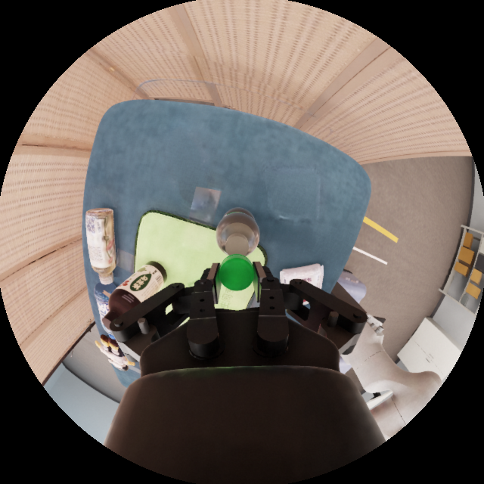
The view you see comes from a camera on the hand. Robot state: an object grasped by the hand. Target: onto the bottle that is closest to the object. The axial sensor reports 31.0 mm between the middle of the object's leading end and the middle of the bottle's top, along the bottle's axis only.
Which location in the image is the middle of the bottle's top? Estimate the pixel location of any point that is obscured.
(237, 247)
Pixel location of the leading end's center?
(236, 269)
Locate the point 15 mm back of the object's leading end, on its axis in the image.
(236, 274)
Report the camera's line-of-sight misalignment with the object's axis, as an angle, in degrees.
17°
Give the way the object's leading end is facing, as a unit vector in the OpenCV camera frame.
[-0.03, -0.13, 0.99]
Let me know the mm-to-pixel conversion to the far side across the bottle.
0.9
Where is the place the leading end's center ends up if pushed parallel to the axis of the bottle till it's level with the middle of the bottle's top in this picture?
(237, 257)
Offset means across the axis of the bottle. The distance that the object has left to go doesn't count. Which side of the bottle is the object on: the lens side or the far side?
the far side
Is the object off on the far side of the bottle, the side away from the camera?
Yes
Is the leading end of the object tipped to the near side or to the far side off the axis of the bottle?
Far side
